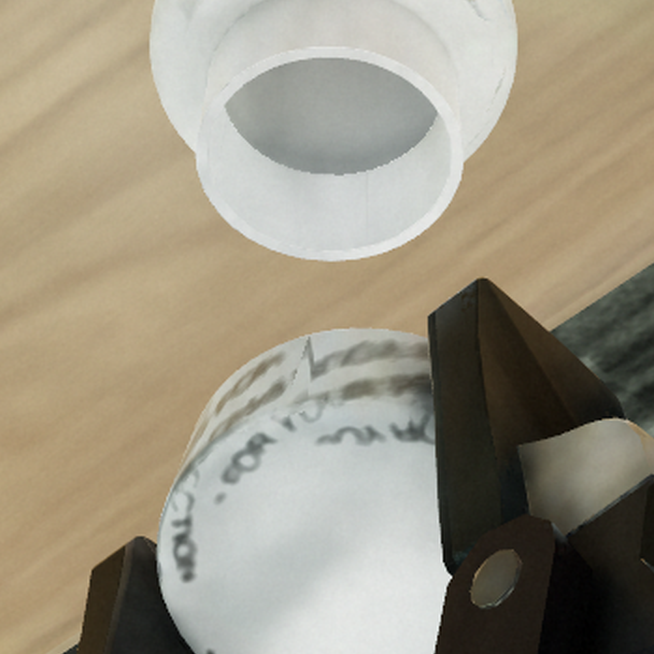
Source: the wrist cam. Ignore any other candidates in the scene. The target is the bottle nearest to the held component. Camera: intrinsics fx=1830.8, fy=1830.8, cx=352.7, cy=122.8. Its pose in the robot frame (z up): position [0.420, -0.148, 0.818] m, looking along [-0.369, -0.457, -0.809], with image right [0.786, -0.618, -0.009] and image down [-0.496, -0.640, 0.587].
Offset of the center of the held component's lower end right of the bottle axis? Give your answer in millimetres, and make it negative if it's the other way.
5.4
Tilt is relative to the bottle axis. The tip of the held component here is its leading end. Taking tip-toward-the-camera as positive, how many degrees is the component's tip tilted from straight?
-12 degrees
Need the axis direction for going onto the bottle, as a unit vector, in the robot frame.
[0.00, 0.00, -1.00]
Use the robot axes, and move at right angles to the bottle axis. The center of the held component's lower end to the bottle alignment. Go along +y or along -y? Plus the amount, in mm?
+y, 15.2 mm
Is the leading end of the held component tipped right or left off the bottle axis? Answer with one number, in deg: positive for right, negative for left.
6
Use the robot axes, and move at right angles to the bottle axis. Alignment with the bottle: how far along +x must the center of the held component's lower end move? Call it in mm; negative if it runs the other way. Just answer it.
5.2
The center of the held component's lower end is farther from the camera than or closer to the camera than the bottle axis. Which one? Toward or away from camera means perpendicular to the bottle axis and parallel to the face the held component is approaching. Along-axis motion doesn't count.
Farther
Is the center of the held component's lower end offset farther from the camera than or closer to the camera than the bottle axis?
Farther
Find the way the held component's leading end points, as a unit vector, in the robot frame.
[-0.05, -0.23, -0.97]
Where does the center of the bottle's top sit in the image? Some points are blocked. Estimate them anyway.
(329, 159)
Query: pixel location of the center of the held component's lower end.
(374, 481)
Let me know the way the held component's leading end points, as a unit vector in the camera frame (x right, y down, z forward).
[0.11, -0.40, 0.91]
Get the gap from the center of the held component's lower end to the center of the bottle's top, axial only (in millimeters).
36.0 mm
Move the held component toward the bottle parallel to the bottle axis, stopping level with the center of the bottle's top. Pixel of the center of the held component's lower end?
(374, 259)
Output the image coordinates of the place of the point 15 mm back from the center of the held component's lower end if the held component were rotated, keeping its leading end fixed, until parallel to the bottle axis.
(374, 595)
